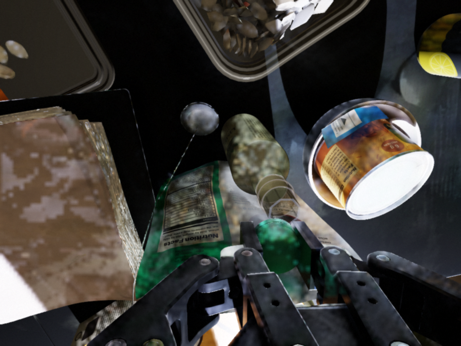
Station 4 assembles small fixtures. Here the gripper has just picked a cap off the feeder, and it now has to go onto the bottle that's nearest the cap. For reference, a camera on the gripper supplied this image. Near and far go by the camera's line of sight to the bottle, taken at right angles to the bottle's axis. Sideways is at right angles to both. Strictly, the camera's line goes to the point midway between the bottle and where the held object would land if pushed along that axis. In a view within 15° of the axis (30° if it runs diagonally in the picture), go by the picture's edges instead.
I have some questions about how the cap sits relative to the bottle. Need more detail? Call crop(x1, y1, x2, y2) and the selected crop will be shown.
crop(190, 170, 320, 300)
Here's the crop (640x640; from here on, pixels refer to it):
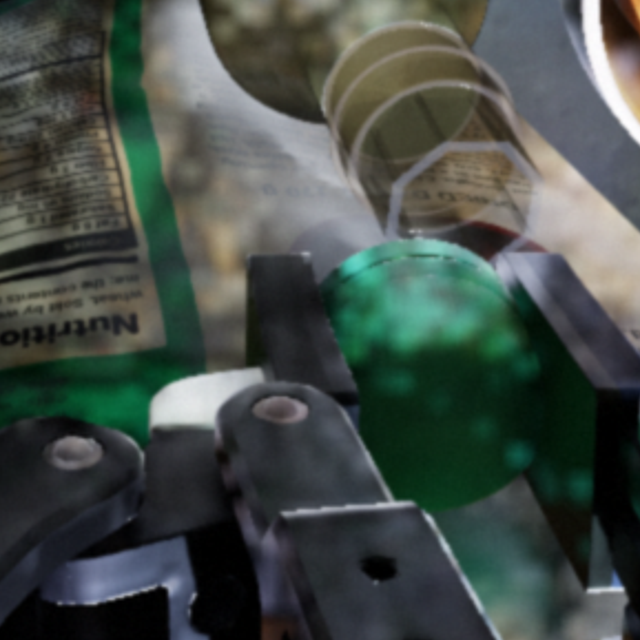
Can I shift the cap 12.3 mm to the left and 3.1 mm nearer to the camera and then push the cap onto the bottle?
Not yet. That move goes the wrong way. Tilt the cap's tail end 4.2° to the right, pivoting on its leading end. Move the cap 12.3 mm to the right and 3.1 mm nearer to the camera. Then guide it straight on.
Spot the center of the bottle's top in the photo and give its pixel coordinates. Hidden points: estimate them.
(465, 209)
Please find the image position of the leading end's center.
(407, 326)
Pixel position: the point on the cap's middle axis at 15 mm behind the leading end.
(431, 413)
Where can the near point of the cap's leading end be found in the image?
(367, 246)
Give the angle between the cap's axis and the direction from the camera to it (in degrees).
39.2°
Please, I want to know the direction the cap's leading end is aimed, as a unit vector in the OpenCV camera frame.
[-0.05, -0.43, 0.90]
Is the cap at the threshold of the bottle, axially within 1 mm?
no
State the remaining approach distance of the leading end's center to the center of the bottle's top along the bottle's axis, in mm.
11.6 mm
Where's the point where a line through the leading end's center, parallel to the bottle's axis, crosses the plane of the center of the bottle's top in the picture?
(383, 269)
